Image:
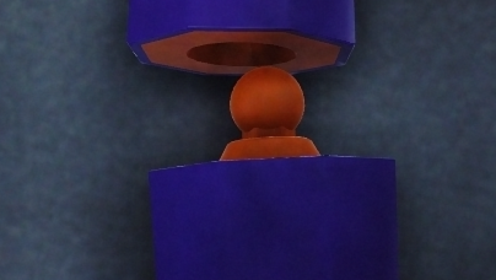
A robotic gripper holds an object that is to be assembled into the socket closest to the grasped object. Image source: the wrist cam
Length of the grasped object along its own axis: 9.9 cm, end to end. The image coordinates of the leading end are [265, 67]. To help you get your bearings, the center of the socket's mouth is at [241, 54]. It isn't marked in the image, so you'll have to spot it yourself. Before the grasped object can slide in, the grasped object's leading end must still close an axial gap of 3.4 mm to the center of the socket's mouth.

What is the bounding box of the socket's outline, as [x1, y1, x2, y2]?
[188, 42, 294, 64]

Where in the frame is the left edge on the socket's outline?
[188, 53]

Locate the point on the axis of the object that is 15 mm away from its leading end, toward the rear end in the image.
[270, 168]

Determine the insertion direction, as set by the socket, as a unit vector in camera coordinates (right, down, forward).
[0.02, -1.00, 0.09]

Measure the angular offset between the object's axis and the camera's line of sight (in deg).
79

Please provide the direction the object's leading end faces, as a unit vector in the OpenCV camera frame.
[-0.05, -0.99, 0.10]

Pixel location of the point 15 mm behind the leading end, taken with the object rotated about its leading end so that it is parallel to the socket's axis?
[263, 168]

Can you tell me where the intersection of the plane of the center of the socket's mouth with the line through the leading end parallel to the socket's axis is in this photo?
[265, 44]

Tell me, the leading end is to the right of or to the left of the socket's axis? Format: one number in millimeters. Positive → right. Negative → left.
+3.7

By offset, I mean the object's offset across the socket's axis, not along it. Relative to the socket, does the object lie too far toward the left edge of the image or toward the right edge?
It lies too far toward the right edge.

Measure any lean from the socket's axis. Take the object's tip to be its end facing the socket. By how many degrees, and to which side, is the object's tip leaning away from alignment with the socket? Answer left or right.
4 degrees, left

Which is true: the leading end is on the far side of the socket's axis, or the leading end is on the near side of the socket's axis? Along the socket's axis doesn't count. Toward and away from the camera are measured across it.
Near side

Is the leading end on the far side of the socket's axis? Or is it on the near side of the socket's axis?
Near side
